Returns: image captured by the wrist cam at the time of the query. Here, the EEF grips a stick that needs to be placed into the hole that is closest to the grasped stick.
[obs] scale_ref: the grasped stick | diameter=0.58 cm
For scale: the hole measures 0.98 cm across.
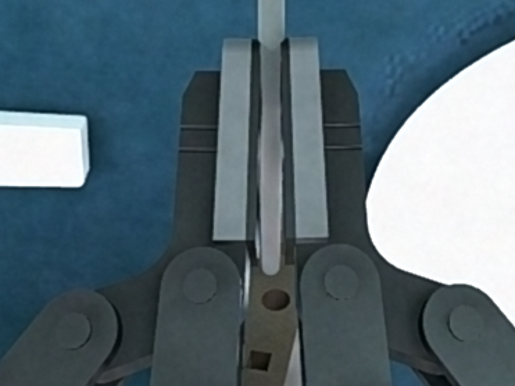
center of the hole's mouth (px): (275, 299)
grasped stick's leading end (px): (270, 267)
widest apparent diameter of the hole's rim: 29 px
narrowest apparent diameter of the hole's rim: 22 px
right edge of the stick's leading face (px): (279, 267)
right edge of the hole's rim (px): (290, 299)
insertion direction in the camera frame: [-0.01, 0.89, 0.46]
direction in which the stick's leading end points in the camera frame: [-0.04, 0.55, 0.83]
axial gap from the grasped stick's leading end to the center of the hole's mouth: 13.2 mm
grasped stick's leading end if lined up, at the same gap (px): (275, 270)
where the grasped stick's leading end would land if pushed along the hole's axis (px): (271, 296)
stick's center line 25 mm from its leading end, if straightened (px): (270, 208)

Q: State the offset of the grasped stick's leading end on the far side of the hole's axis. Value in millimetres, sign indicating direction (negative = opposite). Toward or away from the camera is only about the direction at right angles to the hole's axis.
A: 1.7

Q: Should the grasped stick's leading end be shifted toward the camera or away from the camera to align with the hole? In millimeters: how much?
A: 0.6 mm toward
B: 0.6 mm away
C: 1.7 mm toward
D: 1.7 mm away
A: C

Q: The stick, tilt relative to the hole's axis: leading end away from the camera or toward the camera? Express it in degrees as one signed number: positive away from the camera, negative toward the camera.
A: 29

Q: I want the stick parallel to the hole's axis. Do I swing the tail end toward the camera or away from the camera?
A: away

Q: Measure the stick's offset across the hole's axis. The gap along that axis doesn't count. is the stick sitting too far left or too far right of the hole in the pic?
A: too far left

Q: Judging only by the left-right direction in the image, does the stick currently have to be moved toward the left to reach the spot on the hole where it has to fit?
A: No
